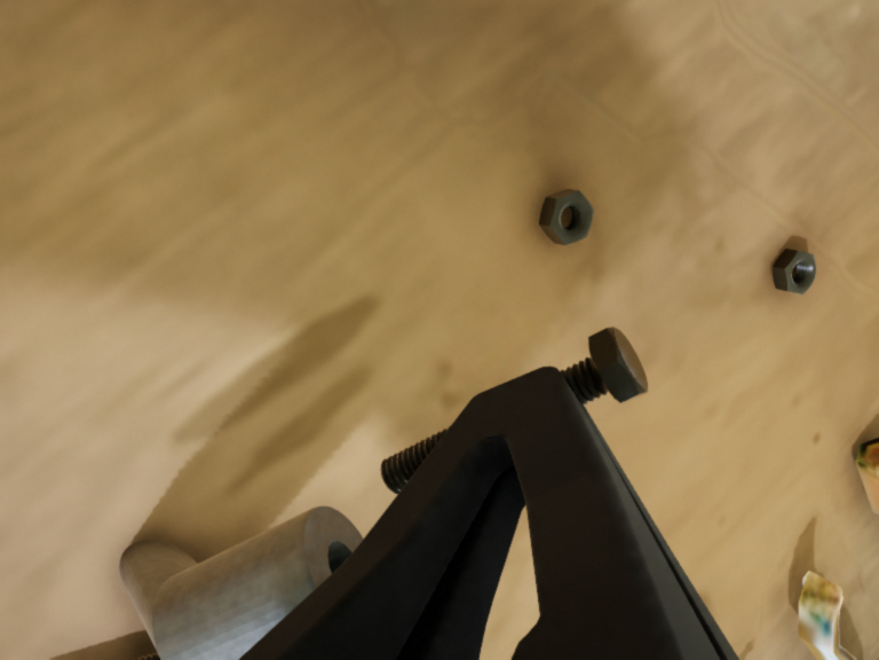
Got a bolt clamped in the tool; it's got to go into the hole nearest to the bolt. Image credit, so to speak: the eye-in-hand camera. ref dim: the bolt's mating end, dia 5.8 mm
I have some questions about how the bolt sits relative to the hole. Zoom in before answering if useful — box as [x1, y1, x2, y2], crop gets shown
[190, 400, 440, 650]
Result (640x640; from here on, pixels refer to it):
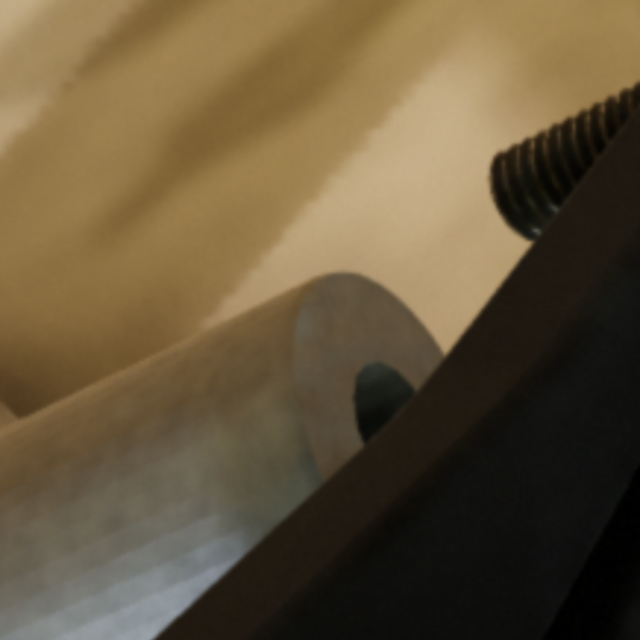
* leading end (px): (514, 199)
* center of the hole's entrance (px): (398, 433)
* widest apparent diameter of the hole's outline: 154 px
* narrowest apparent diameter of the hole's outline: 71 px
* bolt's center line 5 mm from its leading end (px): (583, 165)
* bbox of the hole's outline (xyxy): [353, 361, 441, 505]
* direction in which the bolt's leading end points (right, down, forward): [-0.82, 0.45, 0.35]
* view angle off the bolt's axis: 62.8 deg
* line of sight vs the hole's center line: 62.2 deg
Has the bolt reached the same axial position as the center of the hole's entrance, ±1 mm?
no
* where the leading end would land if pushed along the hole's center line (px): (335, 285)
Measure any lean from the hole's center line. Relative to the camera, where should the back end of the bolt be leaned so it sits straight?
Away from the camera
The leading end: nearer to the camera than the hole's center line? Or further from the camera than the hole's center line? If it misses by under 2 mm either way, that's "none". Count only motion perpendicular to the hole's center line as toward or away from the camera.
none
